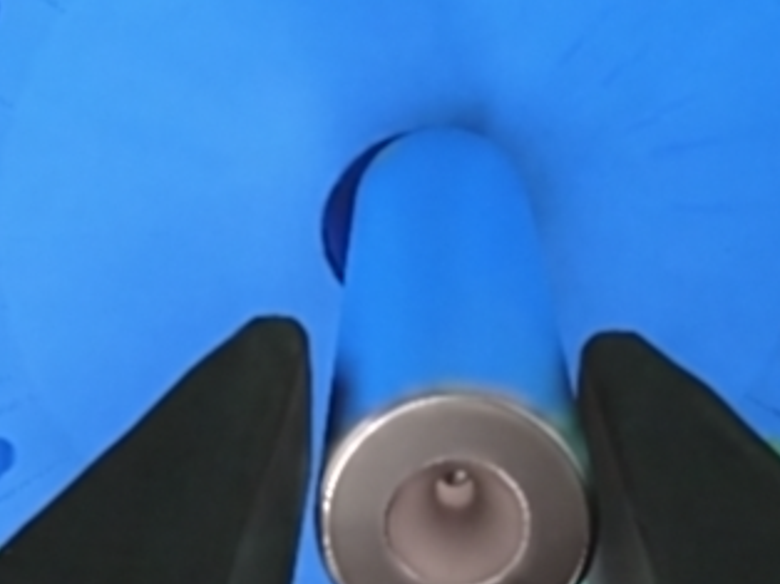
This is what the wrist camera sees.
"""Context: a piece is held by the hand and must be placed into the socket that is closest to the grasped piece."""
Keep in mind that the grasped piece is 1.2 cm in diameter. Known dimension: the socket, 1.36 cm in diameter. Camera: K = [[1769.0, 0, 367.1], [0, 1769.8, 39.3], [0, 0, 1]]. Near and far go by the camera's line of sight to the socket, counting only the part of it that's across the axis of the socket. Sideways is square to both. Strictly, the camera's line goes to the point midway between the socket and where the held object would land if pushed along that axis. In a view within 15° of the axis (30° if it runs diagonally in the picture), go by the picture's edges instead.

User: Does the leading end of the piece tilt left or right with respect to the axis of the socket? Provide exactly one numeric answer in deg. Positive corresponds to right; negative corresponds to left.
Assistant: 6
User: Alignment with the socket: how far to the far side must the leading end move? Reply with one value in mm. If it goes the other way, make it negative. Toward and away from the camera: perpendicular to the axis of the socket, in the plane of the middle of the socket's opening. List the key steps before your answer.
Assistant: Leading end at (441, 210), socket at (421, 224)
Gap along the axis ≈ 4.9 mm
Pushed straight in, it lands at (428, 183)
Its miss has a component of 34.2 px to the near side
Scale that way ≈ 12.53 px/mm
Offset = 34.2 / 12.53 = 2.7 mm
Answer: 2.7
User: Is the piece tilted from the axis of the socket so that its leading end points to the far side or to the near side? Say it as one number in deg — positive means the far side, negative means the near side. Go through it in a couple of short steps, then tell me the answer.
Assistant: If it were straight, the piece would be seen about 26° from end-on
It's seen about 15° from end-on
Its back end leans 26 - 15 = 11° to the near side, so its leading end points to the far side
Answer: 11
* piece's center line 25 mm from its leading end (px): (447, 328)
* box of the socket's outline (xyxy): [328, 137, 512, 309]
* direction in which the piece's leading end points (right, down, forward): [0.03, -0.17, 0.99]
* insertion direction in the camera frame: [-0.16, -0.31, 0.94]
